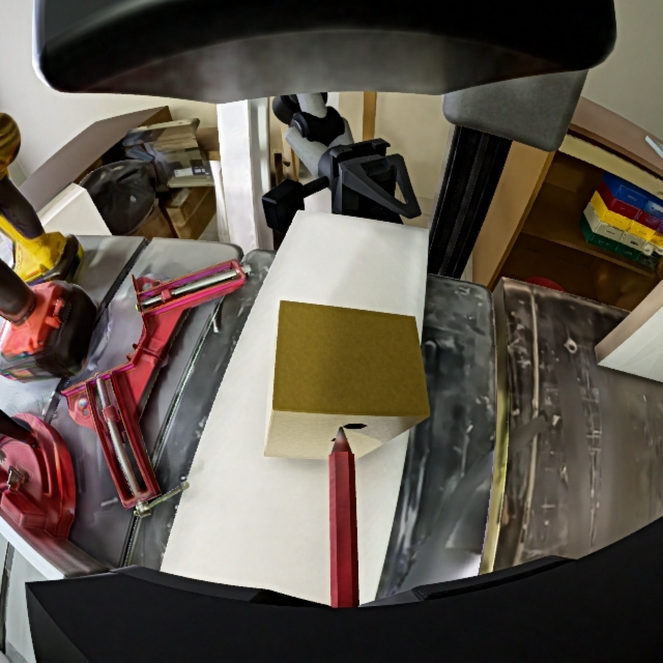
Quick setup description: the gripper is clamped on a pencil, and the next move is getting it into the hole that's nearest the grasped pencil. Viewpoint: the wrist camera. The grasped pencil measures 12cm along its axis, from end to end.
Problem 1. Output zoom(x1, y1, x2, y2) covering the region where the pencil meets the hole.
zoom(260, 390, 400, 530)
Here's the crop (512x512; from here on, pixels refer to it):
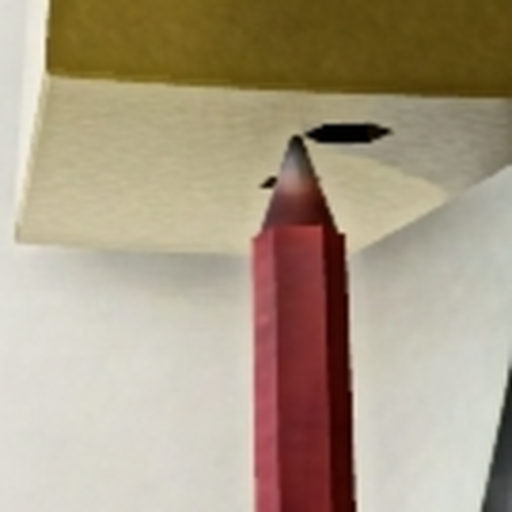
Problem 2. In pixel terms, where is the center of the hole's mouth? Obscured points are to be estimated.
(347, 133)
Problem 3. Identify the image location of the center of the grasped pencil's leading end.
(296, 133)
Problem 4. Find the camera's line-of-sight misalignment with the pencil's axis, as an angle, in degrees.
70°
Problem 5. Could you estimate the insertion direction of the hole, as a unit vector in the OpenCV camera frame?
[-0.01, -0.85, 0.52]
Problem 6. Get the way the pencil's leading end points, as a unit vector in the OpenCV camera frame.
[-0.01, -0.81, 0.59]
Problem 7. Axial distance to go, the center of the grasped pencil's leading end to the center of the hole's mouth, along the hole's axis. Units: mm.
1 mm
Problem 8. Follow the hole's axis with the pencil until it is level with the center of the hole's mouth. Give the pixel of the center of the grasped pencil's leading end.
(295, 118)
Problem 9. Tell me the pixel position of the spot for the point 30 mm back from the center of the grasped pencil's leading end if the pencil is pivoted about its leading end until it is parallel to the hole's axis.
(303, 455)
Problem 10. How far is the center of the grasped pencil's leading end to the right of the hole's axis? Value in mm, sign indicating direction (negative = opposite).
-5
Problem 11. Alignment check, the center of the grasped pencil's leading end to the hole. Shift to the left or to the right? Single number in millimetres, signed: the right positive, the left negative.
5
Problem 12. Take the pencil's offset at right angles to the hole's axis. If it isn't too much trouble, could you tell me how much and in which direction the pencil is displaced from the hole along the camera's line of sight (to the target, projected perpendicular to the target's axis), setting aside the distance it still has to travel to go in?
6 mm toward the camera
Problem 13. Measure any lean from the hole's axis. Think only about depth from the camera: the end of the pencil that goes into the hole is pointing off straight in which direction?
Away from the camera
